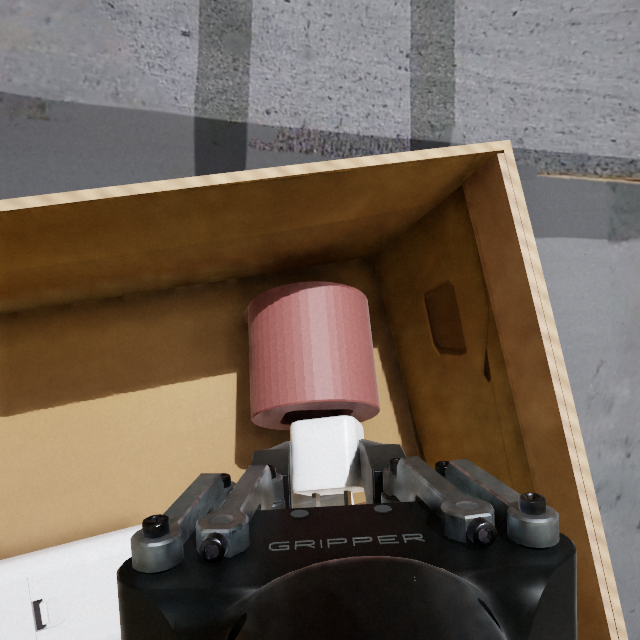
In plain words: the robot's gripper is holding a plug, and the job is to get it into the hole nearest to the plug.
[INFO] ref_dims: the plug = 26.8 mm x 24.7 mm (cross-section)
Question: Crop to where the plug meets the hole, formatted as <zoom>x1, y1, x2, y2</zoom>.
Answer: <zoom>240, 370, 410, 540</zoom>
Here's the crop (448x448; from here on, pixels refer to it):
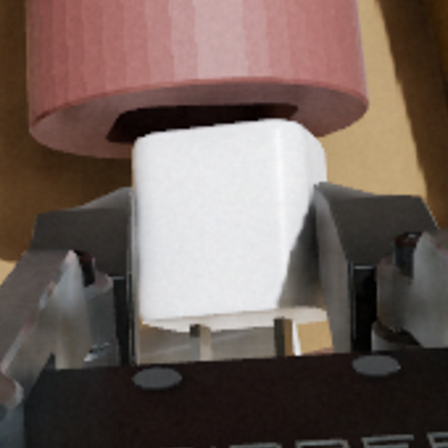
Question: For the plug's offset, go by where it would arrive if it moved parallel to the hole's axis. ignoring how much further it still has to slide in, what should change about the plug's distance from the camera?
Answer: make it farther
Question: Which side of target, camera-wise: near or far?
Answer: Near.
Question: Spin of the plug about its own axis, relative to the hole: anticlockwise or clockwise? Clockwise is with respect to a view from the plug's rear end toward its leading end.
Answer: anticlockwise
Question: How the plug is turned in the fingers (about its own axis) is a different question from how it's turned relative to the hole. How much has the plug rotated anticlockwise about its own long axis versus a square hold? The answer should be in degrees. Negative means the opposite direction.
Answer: 17
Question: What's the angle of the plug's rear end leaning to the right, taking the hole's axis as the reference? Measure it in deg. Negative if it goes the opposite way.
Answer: -1
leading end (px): (229, 137)
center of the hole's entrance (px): (200, 124)
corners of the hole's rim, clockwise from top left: (123, 107), (307, 102), (267, 139), (100, 144)
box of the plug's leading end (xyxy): [134, 115, 320, 156]
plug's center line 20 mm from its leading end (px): (237, 269)
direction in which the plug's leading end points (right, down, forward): [-0.06, -0.93, 0.37]
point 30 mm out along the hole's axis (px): (213, 319)
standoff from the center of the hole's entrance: 3.8 mm
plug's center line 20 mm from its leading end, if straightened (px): (239, 269)
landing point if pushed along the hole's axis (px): (227, 113)
